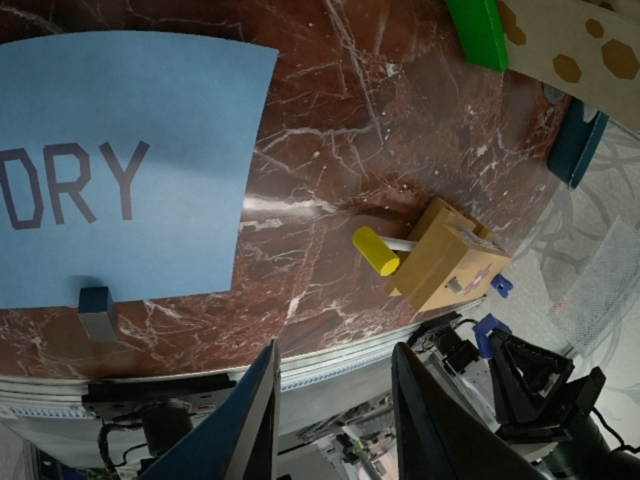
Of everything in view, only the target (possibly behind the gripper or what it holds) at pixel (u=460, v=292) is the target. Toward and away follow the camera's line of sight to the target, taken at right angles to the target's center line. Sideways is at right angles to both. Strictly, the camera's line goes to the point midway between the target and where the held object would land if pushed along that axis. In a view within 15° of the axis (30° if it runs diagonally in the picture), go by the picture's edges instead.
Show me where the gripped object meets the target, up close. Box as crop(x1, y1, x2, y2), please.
crop(410, 270, 510, 370)
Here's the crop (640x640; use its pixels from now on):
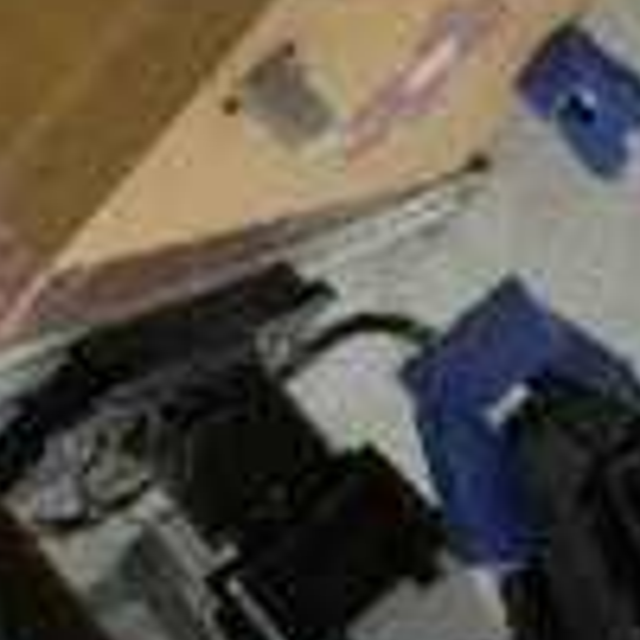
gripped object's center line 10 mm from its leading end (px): (494, 379)

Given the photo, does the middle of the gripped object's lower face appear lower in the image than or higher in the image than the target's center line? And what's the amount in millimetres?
3.2 mm lower

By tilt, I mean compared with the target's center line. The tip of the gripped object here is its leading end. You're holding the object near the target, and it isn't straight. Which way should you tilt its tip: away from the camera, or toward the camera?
away

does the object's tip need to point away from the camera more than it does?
yes
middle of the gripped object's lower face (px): (452, 321)
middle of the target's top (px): (321, 144)

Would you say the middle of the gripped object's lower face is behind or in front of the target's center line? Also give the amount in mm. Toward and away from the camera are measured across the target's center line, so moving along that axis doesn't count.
Unclear from this view: probably between 14.0 mm in front and 3.0 mm behind. A closer look or another angle would help.
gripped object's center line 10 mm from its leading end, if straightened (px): (499, 374)
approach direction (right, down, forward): [-0.46, -0.61, 0.65]
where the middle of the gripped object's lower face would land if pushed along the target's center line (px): (302, 158)
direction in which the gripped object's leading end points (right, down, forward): [-0.46, -0.71, 0.53]
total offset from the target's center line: 3.8 mm
